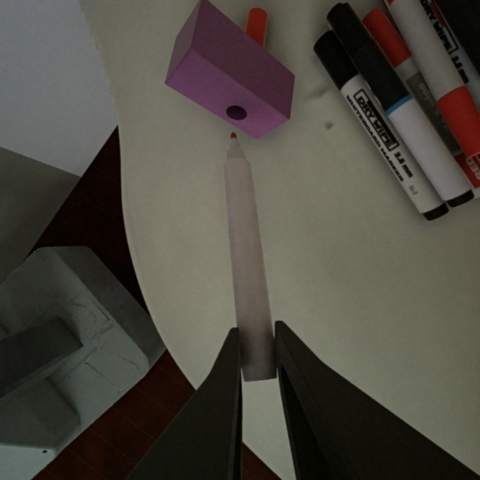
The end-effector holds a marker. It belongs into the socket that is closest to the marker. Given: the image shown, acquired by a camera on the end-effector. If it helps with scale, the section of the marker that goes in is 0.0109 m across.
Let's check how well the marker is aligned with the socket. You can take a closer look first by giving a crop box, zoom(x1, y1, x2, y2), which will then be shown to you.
zoom(130, 70, 280, 220)
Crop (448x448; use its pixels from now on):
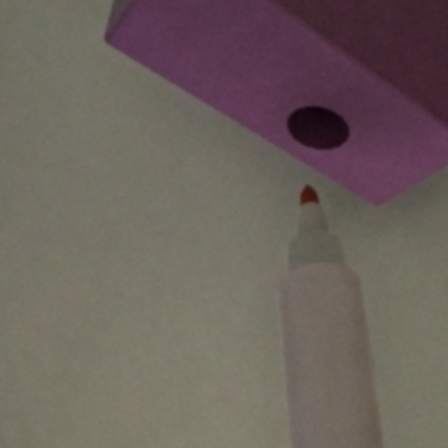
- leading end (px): [307, 187]
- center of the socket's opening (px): [318, 128]
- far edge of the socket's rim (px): [314, 149]
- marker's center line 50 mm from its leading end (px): [334, 424]
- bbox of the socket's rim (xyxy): [287, 106, 349, 149]
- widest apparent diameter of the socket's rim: 63 px
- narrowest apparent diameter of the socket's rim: 42 px
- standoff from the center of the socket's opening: 13 mm
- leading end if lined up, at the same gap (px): [307, 189]
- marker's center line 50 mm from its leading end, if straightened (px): [264, 442]

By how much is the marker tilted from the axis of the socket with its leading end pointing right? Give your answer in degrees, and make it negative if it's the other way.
-12

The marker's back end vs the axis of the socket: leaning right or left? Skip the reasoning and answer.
right

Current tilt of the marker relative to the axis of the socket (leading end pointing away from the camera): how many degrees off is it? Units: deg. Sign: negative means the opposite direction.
11
